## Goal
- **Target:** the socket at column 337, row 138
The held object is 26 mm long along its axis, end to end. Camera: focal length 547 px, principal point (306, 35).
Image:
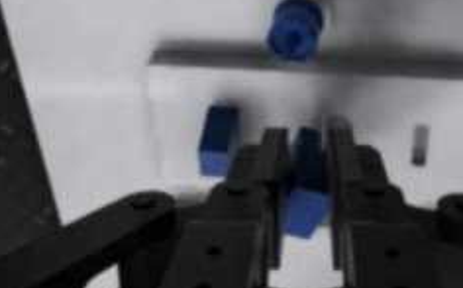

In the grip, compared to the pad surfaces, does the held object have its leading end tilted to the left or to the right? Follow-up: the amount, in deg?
0 deg
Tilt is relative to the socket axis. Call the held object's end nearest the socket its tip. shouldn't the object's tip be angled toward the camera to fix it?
no
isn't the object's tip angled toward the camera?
yes
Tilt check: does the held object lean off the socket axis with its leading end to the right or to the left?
Left
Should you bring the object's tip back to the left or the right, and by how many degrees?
The right, 6°
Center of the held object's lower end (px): (303, 146)
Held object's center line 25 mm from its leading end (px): (302, 212)
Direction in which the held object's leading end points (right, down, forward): [0.01, -0.58, 0.81]
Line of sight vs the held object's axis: 47 deg
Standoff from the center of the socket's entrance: 6 mm
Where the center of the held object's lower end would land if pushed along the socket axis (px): (305, 134)
